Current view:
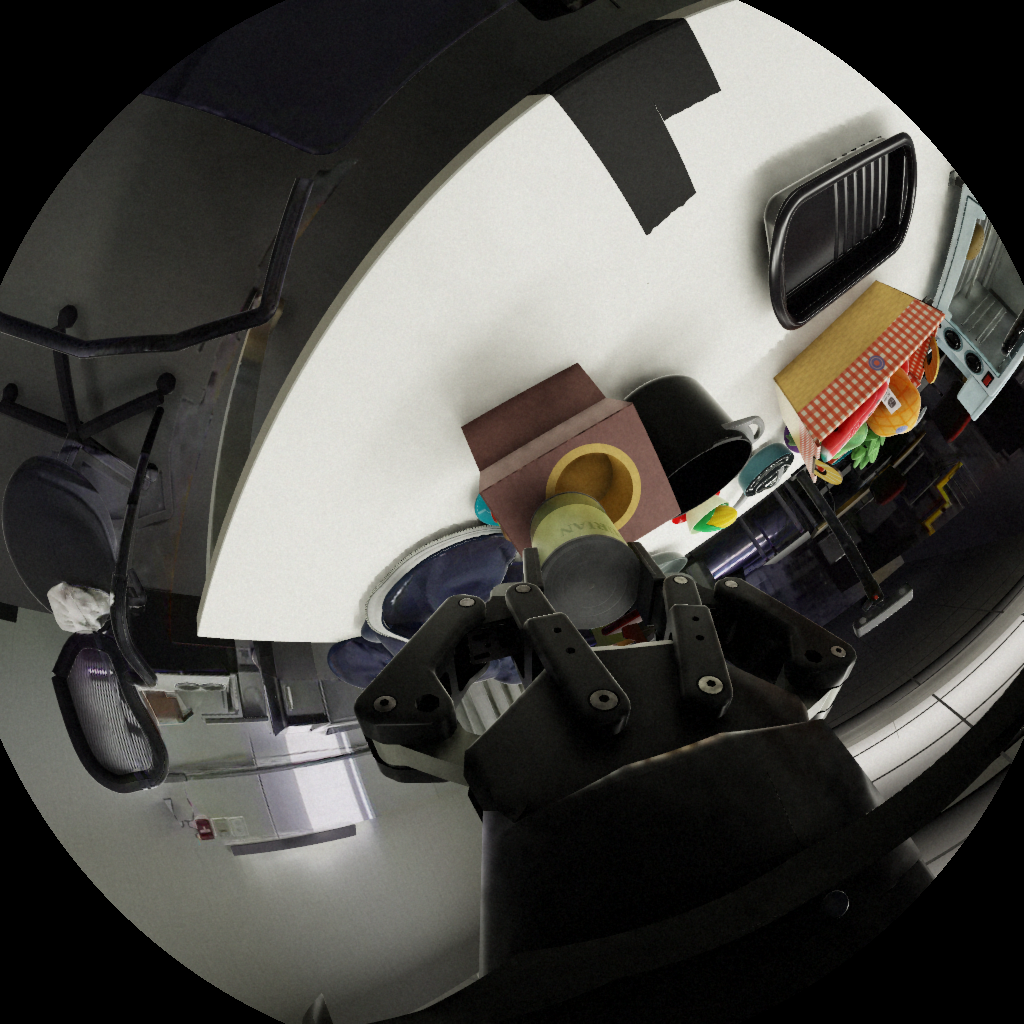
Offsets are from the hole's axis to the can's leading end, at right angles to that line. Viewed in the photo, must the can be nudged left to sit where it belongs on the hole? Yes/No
No

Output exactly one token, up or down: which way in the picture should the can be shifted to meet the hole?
up

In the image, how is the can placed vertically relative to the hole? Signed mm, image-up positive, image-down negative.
-19.1 mm

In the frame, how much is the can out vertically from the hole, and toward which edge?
19.1 mm, toward the bottom edge

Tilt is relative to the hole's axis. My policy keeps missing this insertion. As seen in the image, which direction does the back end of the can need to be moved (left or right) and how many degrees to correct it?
Right, 3 degrees
